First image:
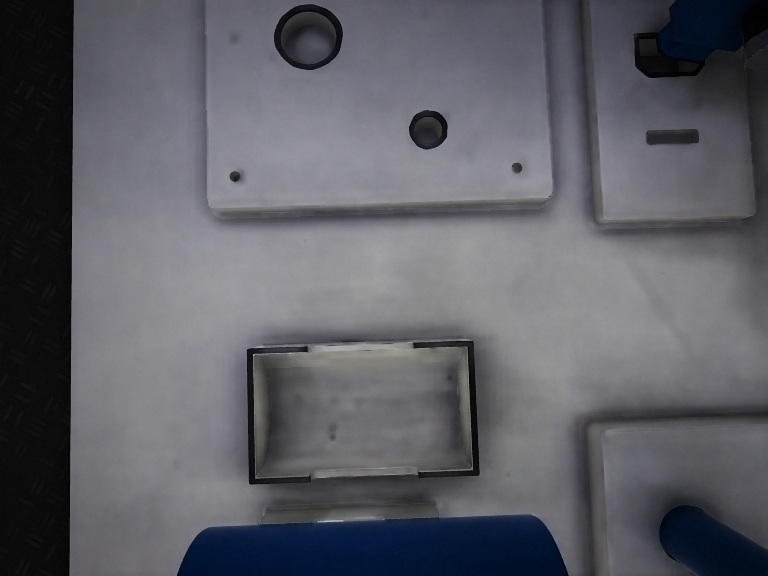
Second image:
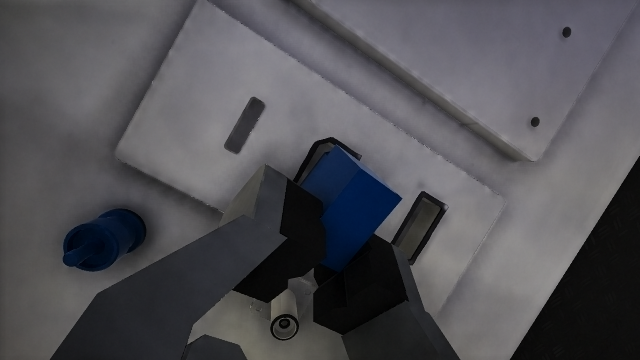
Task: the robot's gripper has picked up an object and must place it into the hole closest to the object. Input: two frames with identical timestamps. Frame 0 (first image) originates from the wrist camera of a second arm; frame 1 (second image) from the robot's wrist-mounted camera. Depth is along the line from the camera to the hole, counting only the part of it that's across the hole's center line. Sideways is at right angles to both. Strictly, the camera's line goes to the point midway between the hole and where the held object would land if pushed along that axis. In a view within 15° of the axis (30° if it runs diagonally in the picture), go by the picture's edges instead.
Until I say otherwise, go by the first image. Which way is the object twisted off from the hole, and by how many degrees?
Clockwise, 4°
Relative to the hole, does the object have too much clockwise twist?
Yes.
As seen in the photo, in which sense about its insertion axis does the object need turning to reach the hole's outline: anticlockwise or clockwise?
anticlockwise
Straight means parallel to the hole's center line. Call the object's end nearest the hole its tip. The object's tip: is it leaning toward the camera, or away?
toward
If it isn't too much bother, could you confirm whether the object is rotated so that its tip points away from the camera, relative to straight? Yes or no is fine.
No
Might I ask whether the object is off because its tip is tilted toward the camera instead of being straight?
Yes
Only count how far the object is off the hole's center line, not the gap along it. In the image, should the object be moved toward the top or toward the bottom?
Top
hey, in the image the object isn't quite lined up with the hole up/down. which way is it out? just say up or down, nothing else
down
